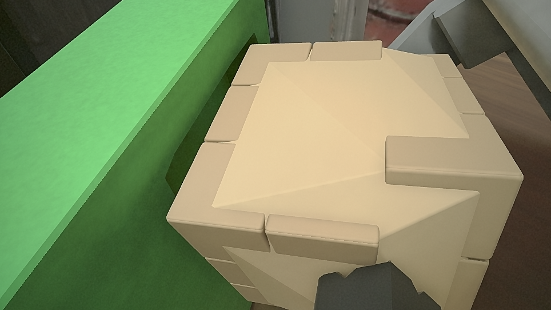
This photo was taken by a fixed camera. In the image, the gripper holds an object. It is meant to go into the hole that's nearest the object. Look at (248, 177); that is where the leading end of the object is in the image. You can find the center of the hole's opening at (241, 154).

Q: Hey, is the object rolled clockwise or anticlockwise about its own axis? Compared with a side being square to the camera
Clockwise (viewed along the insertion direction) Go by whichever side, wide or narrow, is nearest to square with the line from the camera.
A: Clockwise

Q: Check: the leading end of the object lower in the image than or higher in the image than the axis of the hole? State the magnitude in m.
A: Lower, 0.0066 m

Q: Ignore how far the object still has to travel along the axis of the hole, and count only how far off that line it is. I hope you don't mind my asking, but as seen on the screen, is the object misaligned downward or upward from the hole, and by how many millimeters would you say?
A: Downward, 6.6 mm

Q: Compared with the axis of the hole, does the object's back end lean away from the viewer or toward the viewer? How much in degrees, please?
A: Toward, 2°

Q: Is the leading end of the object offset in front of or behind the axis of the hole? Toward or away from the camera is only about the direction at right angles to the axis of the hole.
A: In front

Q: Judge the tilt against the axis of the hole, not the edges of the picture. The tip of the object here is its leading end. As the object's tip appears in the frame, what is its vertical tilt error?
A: Tip tilted down

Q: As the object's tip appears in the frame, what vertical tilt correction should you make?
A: Tip tilted up
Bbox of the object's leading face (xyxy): [162, 43, 283, 301]
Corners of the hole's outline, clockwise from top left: (255, 25), (277, 144), (228, 271), (157, 179)
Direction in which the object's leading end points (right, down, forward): [-0.97, -0.05, 0.24]
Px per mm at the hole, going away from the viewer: 1.1
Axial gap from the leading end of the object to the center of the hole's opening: 0.0077 m
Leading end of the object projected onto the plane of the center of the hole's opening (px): (224, 173)
